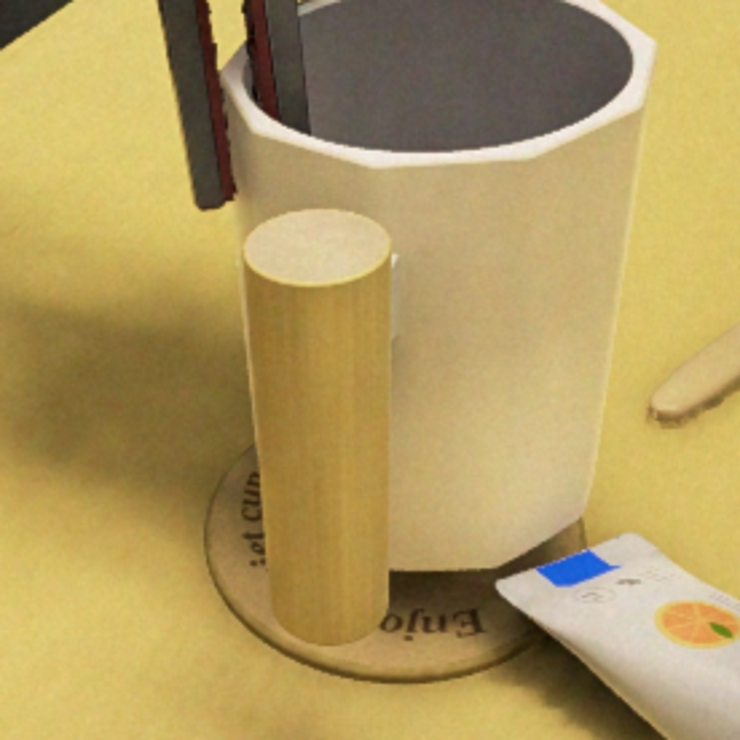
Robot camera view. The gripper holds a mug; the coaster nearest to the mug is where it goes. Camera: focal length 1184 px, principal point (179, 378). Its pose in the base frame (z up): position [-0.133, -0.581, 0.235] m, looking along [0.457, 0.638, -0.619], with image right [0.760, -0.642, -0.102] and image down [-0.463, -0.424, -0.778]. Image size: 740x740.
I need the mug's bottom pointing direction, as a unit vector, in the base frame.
[0.02, 0.00, -1.00]

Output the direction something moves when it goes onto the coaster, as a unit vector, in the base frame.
[0.00, 0.00, -1.00]

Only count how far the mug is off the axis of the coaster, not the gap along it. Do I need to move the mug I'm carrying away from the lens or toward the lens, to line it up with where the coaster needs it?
I need to move it toward the lens.

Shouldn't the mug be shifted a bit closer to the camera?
Yes

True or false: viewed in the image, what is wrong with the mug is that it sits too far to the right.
True

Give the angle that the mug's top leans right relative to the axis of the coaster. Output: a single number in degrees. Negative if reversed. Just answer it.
-0.6

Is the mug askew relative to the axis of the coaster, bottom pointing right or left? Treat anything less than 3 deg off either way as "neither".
neither

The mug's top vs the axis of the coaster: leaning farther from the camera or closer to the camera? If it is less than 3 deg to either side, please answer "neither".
neither

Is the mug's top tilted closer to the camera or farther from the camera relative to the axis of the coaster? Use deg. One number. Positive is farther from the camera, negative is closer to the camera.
-1.0

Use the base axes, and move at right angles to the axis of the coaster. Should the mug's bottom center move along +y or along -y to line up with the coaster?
+y

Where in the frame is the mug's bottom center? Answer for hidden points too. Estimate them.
(424, 448)

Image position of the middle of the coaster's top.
(389, 519)

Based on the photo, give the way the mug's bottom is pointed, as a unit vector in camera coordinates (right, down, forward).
[0.12, 0.77, 0.63]

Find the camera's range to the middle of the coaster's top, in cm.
32.1 cm

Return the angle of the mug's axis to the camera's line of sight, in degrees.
46.8 deg

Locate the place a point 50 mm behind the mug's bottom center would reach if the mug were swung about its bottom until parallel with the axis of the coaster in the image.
(429, 284)

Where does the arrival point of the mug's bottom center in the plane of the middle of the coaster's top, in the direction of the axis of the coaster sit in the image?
(421, 516)
